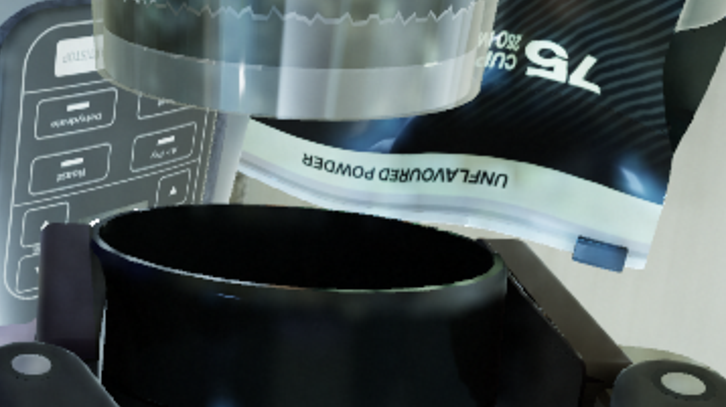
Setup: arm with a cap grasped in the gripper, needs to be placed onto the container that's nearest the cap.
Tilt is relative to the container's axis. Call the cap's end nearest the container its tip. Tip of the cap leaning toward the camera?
No
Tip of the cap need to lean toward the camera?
Yes
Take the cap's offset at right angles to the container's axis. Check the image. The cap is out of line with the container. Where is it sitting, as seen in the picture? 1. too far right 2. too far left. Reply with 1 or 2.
1
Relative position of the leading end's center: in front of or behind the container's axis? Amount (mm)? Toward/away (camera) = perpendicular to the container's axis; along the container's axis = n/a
In front, 0.5 mm
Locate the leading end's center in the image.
[290, 240]
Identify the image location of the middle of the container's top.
[282, 70]
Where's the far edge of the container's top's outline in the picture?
[286, 33]
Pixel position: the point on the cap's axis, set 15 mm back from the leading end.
[284, 349]
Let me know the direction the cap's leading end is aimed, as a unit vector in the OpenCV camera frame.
[0.04, -0.99, -0.12]
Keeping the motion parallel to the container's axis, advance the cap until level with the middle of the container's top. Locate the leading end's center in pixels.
[303, 72]
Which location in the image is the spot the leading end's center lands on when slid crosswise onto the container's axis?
[270, 237]
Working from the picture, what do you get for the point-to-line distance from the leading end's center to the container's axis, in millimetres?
2.7 mm
